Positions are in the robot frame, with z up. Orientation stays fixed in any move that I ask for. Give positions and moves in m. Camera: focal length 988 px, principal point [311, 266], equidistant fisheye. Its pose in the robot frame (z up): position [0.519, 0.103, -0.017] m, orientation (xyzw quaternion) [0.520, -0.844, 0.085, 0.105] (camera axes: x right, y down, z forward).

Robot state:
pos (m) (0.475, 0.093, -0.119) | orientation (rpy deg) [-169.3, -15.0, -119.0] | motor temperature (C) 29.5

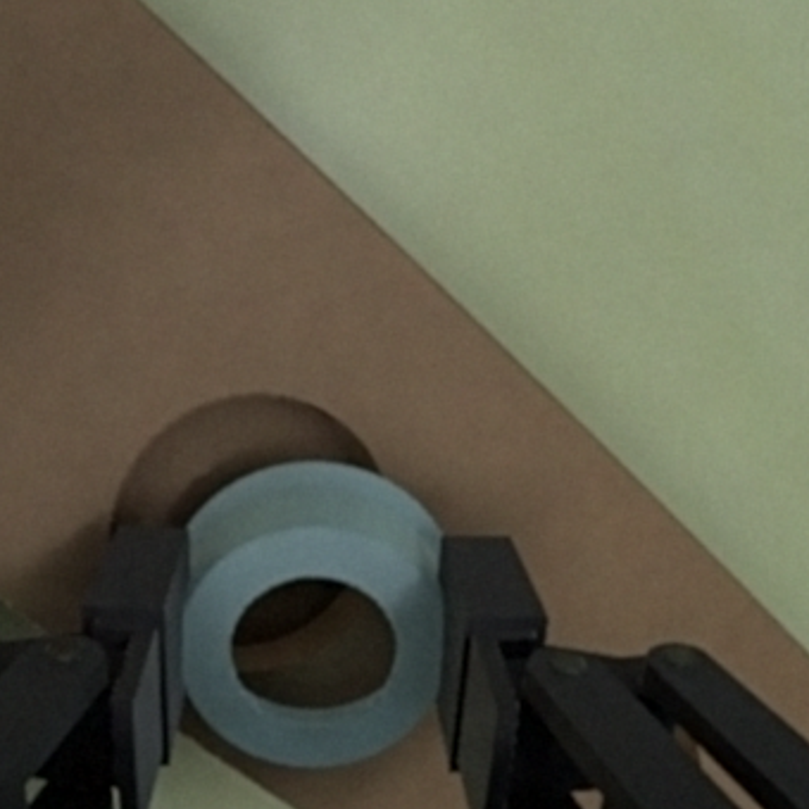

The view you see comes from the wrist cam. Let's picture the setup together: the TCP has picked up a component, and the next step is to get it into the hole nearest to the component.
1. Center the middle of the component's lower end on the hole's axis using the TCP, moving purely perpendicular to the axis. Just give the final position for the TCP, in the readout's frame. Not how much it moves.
(0.484, 0.095, -0.119)

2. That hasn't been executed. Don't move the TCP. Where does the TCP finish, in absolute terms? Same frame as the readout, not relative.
(0.475, 0.093, -0.119)

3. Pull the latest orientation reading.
[-169.3, -15.0, -119.0]
